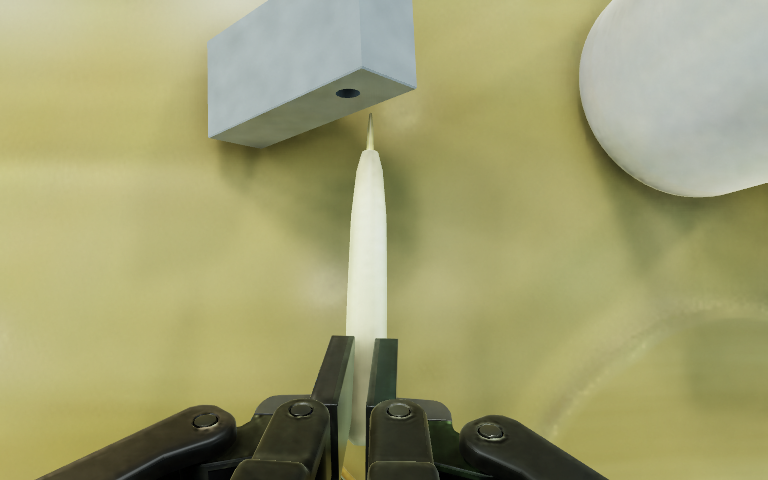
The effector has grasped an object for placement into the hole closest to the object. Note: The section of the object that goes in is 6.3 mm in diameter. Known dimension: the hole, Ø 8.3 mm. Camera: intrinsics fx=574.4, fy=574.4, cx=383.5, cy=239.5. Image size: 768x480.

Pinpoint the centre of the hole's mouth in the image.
(347, 93)
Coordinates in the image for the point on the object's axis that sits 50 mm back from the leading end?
(367, 258)
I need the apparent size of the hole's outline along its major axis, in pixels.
24 px
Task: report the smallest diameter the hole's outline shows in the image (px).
9 px
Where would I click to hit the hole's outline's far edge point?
(348, 98)
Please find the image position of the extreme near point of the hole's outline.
(347, 88)
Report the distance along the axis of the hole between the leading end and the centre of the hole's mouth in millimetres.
7.1 mm
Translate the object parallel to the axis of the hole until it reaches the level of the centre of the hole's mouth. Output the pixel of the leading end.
(369, 92)
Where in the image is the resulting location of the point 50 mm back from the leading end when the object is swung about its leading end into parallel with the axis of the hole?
(377, 262)
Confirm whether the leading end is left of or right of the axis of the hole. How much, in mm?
right, 7.3 mm
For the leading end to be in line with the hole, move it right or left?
left
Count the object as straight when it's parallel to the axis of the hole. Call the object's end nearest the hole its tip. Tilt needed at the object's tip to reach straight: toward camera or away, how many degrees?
Toward, 10°
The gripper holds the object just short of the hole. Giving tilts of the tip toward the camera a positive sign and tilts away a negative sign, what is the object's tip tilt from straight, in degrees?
-10°
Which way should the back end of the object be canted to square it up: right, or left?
It should be canted right.
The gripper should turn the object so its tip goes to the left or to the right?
So the tip goes to the left.
